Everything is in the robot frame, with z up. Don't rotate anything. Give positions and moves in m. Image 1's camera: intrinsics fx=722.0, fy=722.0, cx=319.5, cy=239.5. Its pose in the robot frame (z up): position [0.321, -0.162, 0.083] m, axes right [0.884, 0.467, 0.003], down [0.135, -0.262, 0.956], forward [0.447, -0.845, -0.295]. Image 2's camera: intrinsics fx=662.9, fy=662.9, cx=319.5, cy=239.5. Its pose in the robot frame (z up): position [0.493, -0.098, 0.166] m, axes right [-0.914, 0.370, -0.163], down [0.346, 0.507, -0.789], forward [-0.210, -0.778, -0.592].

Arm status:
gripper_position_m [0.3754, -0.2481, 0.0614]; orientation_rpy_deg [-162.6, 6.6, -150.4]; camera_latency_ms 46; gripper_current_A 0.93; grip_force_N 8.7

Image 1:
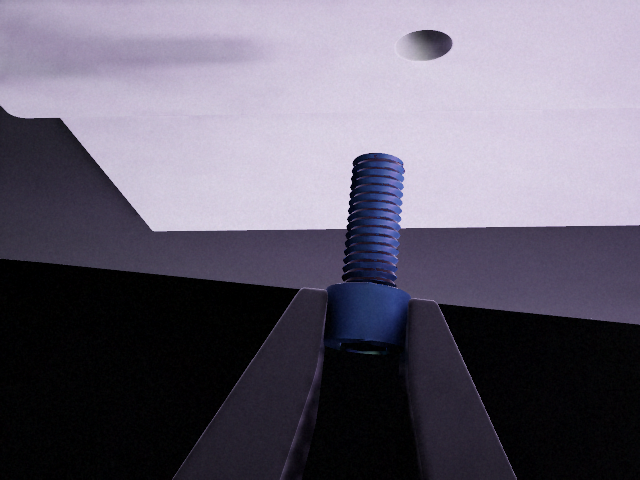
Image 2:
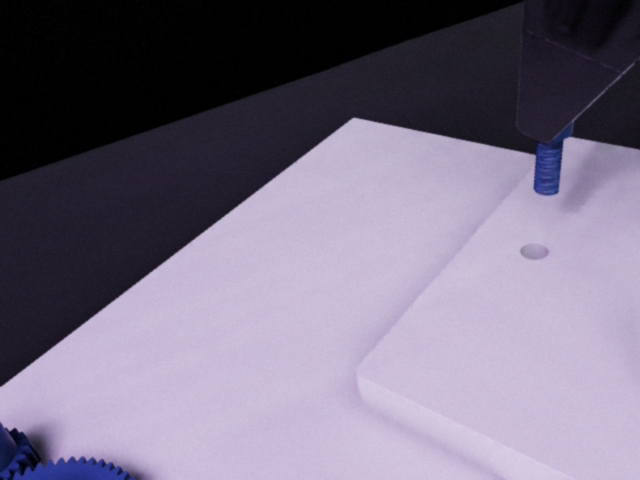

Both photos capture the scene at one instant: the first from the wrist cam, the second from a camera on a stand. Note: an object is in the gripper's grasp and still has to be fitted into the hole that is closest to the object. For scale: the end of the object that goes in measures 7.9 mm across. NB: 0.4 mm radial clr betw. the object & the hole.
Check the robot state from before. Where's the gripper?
[0.3754, -0.2481, 0.0614]
